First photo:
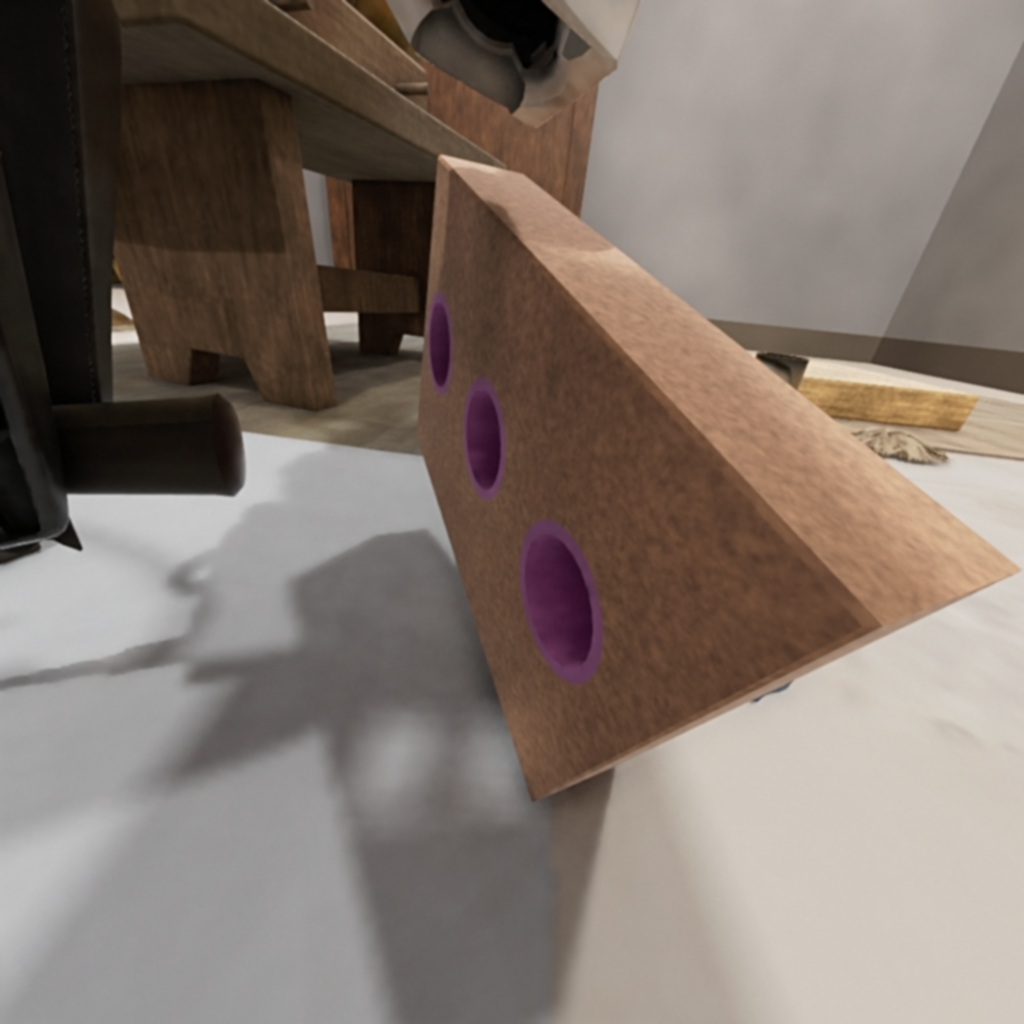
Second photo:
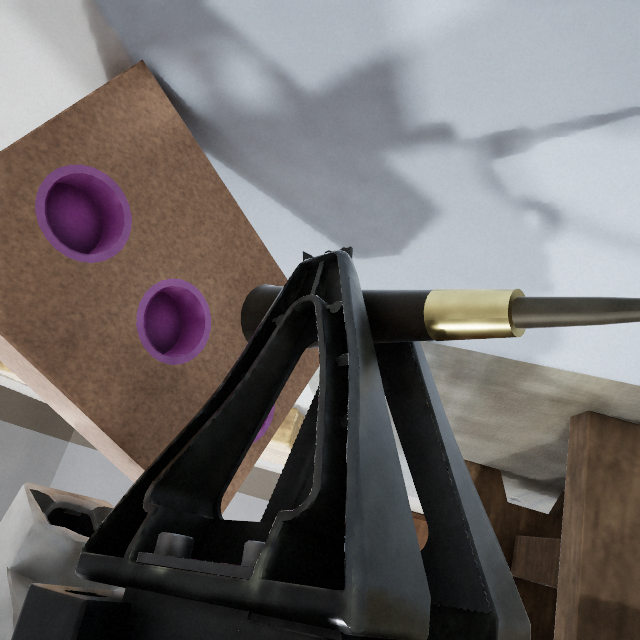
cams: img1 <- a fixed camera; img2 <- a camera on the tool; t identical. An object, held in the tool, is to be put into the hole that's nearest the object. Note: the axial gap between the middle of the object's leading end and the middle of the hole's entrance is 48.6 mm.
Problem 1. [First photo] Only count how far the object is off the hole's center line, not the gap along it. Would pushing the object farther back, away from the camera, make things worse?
No

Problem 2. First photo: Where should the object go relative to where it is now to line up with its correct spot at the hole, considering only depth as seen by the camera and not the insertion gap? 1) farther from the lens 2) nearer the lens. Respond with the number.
1

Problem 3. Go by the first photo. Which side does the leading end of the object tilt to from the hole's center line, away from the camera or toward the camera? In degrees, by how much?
away, 1°
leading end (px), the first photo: (240, 445)
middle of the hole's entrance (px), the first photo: (481, 440)
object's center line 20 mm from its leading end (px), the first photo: (97, 450)
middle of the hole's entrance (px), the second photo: (175, 321)
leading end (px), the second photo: (262, 319)
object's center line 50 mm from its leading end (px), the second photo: (420, 315)
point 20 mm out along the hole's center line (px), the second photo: (211, 319)
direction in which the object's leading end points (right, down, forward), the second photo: [-0.73, 0.02, 0.68]
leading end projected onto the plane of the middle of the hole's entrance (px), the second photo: (164, 323)
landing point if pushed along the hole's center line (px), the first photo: (487, 435)
